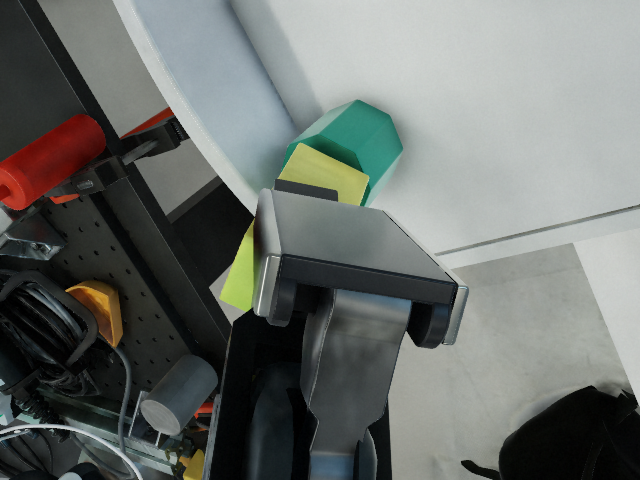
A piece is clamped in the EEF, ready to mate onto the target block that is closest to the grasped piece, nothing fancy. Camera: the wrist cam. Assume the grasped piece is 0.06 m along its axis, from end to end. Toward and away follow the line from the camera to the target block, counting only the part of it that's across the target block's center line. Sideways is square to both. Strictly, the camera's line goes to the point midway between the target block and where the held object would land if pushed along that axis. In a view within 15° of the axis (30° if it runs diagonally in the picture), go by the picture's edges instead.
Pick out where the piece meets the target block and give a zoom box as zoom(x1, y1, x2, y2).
zoom(250, 120, 420, 290)
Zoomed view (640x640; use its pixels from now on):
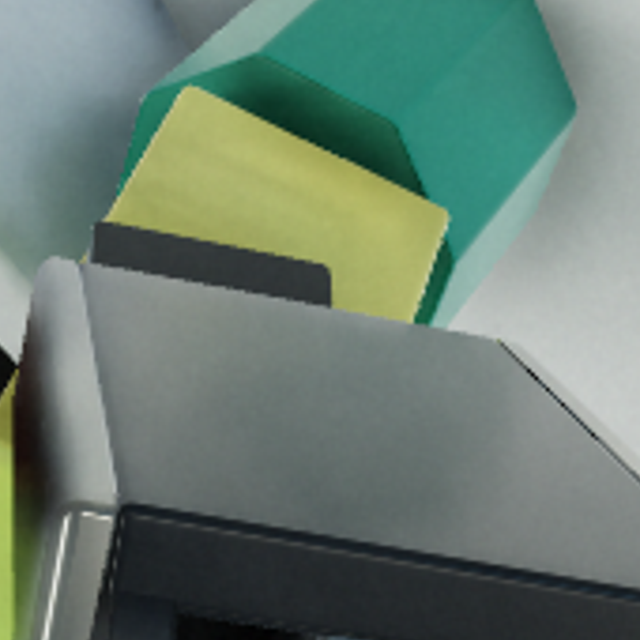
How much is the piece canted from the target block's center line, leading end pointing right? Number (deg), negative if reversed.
-10
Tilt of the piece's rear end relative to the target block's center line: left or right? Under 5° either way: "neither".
right
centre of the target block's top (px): (280, 238)
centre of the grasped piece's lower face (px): (265, 257)
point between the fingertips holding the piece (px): (165, 418)
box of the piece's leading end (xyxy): [90, 78, 454, 422]
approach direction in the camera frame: [0.42, -0.51, 0.75]
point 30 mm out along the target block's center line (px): (146, 379)
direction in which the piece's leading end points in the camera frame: [0.24, -0.57, 0.78]
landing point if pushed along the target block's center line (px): (283, 238)
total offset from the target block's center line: 0 mm
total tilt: 11°
